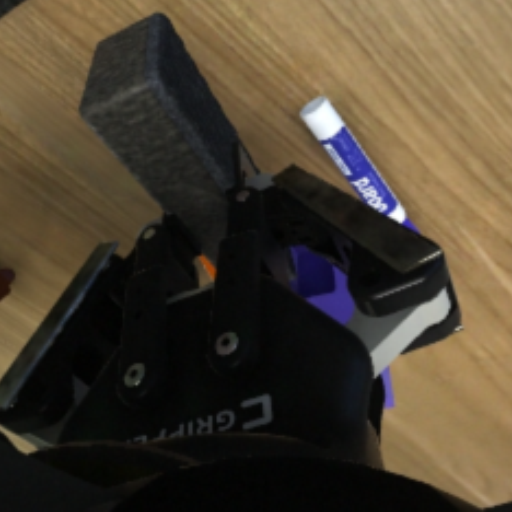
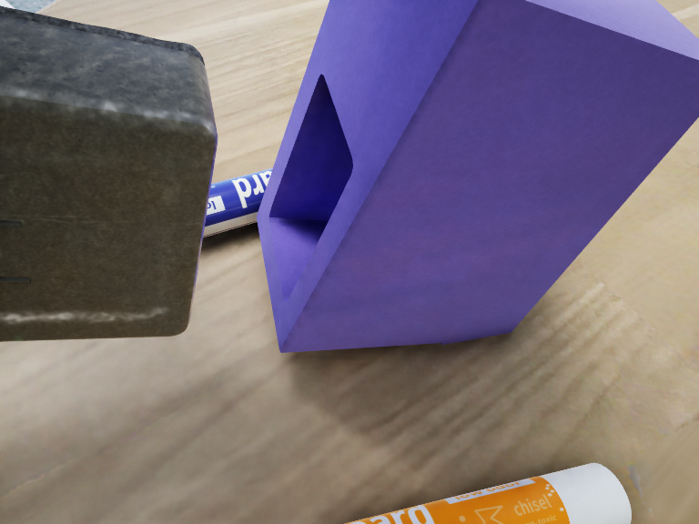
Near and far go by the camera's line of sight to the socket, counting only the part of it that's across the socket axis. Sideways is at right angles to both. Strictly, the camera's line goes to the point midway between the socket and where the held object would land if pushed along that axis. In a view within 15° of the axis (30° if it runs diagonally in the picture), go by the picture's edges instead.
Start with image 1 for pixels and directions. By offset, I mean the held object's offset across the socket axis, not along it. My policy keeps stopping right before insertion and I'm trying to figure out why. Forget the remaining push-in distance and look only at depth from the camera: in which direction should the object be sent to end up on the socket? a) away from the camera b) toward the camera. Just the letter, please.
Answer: a

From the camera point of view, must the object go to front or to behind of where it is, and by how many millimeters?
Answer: To behind, 3 mm

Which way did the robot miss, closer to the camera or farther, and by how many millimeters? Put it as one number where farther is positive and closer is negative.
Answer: -3 mm

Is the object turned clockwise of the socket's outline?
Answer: No.

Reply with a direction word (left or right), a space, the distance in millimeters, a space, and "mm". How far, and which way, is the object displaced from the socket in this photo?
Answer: left 16 mm
